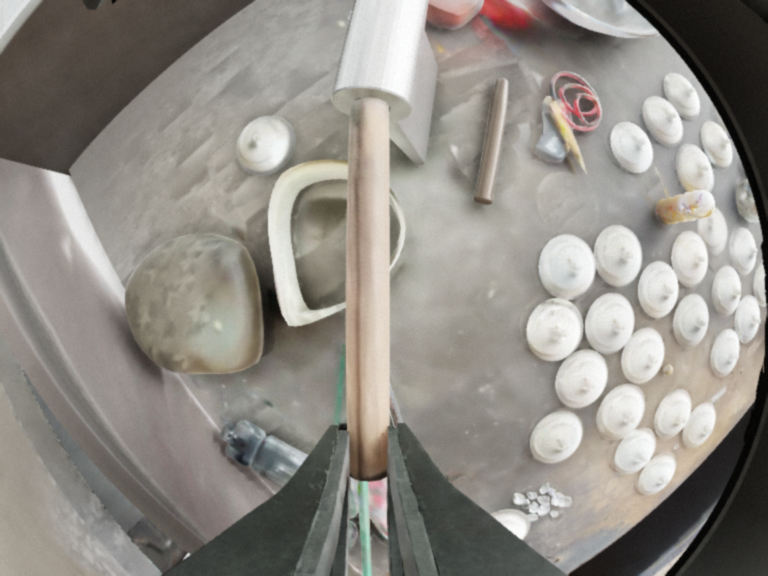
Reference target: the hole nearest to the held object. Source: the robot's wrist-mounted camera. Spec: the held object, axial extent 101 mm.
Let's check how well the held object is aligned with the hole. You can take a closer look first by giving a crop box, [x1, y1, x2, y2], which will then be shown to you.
[220, 40, 430, 250]
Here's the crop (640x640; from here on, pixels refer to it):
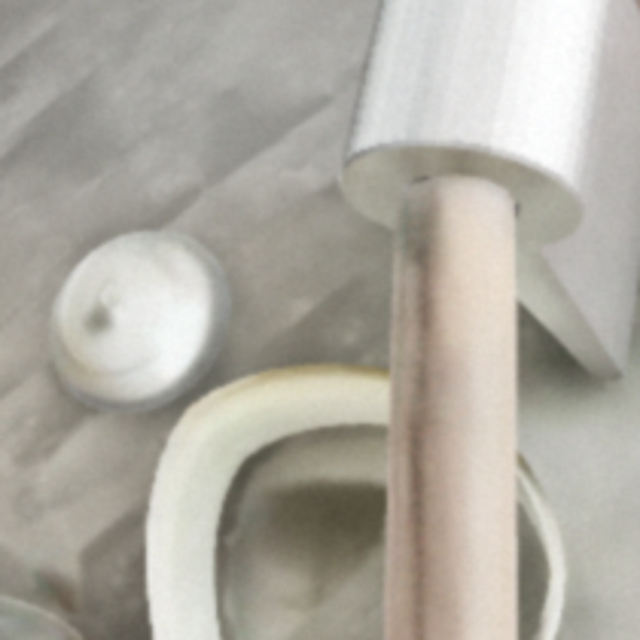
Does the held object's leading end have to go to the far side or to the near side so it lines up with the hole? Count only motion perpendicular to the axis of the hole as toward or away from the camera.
Far side
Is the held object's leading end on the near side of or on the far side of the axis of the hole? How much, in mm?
8 mm to the near side
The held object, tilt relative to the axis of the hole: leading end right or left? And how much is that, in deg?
8° left
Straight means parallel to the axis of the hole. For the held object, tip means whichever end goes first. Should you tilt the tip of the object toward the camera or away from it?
toward
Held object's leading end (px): (455, 206)
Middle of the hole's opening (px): (460, 202)
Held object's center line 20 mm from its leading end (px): (452, 401)
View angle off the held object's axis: 59°
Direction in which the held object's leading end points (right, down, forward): [0.00, -1.00, 0.05]
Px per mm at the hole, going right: 10.0
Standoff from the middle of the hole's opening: 4 mm
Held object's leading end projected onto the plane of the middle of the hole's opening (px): (461, 169)
